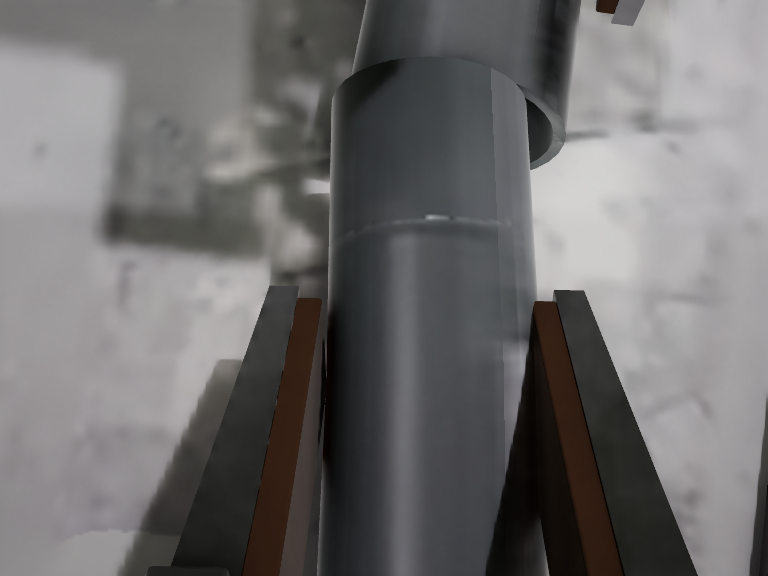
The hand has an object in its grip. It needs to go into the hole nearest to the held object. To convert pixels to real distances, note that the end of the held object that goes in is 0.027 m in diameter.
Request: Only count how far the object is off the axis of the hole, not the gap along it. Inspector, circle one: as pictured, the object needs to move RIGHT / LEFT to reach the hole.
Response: Right
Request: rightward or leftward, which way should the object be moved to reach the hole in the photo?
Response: rightward
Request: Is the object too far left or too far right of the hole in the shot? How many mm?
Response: Left, 3.9 mm
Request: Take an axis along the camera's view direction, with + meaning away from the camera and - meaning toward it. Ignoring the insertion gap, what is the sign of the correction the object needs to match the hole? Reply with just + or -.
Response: +
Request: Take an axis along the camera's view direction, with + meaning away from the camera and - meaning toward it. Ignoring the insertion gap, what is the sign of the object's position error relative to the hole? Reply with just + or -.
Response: -
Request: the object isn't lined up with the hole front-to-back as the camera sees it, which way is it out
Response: forward, toward the camera
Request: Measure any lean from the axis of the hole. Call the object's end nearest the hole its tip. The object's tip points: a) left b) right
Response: a
